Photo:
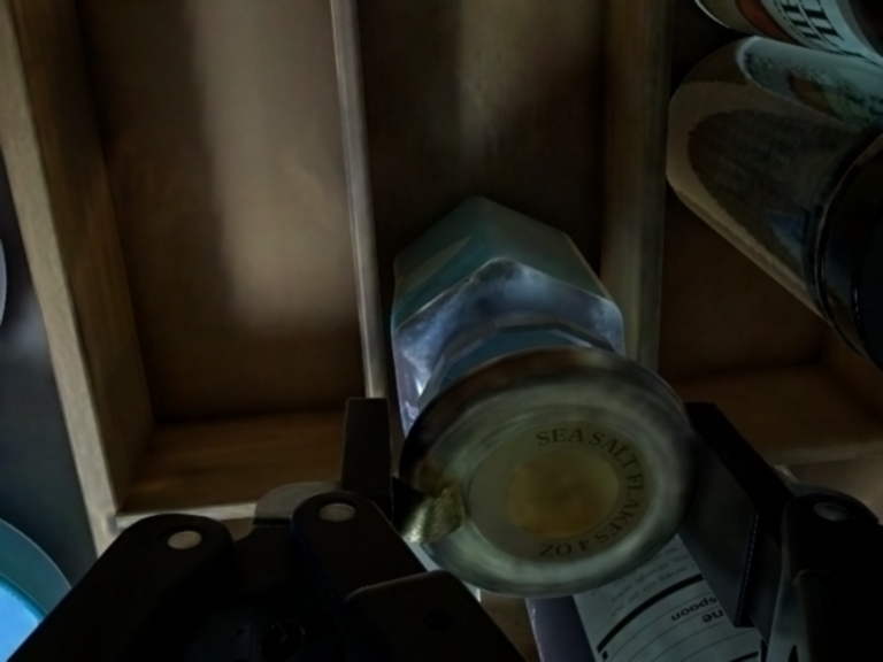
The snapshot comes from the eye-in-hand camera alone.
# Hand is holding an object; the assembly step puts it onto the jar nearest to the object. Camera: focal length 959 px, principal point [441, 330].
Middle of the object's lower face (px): [547, 469]
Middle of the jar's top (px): [530, 426]
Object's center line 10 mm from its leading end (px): [557, 509]
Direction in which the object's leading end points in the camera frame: [-0.07, -0.52, 0.85]
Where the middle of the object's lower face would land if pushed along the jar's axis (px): [522, 403]
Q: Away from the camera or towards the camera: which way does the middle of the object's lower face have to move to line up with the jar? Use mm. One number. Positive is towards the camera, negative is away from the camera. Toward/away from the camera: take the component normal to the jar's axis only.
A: -5.3
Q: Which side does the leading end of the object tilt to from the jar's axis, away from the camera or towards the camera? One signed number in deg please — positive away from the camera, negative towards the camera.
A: -8
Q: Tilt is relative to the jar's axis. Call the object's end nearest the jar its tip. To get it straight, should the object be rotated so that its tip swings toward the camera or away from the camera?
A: Away from the camera
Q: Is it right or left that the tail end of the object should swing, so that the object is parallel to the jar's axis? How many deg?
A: Right, 4 deg
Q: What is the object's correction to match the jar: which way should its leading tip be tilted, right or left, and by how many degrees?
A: Left, 4 degrees
